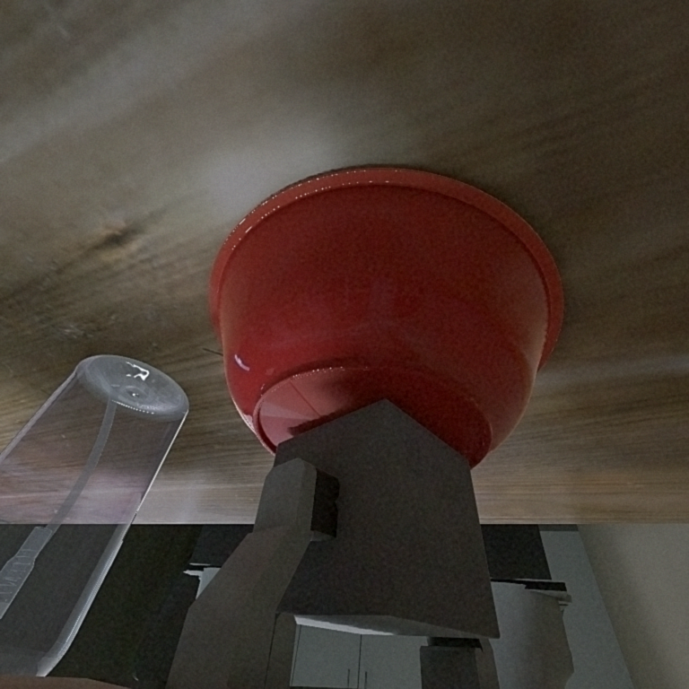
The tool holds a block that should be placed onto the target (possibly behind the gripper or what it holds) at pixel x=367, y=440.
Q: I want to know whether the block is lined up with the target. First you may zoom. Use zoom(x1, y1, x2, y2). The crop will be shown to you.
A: zoom(220, 299, 610, 689)
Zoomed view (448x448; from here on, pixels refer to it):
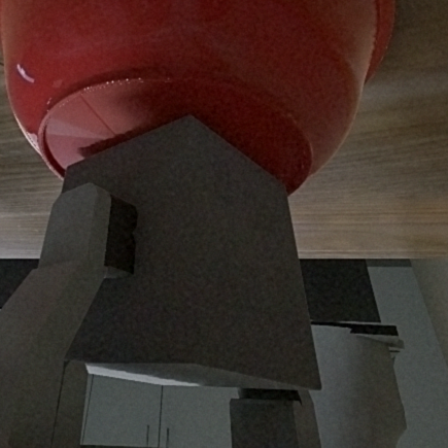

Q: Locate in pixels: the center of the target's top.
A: [169, 162]

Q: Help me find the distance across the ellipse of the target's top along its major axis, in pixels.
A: 206

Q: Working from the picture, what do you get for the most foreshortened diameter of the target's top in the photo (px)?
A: 104

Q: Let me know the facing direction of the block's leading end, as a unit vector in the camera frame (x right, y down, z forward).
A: [0.07, -0.73, 0.68]

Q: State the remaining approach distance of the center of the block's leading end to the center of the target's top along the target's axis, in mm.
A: 2.5 mm

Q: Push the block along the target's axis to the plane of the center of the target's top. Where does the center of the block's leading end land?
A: [175, 168]

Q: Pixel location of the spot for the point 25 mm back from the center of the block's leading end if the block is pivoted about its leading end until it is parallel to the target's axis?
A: [170, 253]

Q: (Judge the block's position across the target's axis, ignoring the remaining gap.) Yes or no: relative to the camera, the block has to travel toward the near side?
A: Yes

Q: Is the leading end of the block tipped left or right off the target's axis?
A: Left

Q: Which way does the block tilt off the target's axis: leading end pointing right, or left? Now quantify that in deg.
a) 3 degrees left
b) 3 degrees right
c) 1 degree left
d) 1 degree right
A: a

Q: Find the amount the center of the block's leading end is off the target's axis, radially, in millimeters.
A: 4.4
